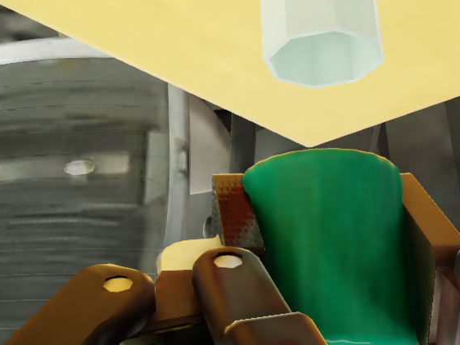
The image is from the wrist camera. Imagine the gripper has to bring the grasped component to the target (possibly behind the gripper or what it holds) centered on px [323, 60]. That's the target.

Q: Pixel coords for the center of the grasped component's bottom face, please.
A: [318, 175]
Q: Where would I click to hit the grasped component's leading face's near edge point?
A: [315, 145]
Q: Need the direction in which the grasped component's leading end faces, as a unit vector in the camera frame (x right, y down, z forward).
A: [0.00, -0.90, 0.43]
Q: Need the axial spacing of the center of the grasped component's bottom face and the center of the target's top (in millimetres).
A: 29.9
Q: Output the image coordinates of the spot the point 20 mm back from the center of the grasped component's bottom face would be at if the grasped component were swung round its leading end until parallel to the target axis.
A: [326, 265]
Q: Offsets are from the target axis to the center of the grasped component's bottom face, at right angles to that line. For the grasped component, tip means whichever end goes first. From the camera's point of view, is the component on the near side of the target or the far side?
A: The near side.
